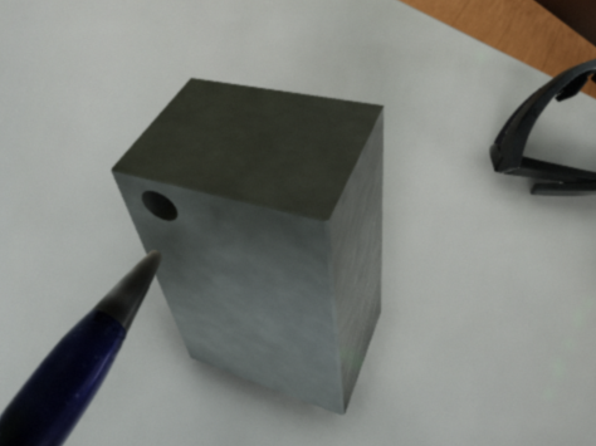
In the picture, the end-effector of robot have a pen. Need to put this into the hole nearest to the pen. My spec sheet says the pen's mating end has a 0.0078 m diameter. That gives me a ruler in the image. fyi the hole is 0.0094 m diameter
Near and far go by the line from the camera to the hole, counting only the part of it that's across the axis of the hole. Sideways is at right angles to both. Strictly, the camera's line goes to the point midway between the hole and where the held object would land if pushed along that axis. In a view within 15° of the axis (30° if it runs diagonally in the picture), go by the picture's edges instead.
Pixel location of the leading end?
(157, 253)
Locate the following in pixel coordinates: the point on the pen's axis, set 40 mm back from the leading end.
(35, 424)
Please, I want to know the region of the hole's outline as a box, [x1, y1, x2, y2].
[141, 190, 177, 220]
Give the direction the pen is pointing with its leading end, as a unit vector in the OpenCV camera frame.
[0.41, -0.63, 0.66]
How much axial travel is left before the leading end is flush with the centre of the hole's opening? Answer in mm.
10.4 mm
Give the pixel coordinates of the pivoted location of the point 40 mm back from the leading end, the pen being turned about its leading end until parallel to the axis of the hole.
(35, 427)
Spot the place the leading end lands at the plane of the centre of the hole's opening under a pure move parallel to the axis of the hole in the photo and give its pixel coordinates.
(181, 219)
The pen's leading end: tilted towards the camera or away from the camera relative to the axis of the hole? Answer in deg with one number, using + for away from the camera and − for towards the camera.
3
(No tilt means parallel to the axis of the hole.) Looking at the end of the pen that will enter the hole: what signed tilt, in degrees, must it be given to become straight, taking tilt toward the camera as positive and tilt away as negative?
3°
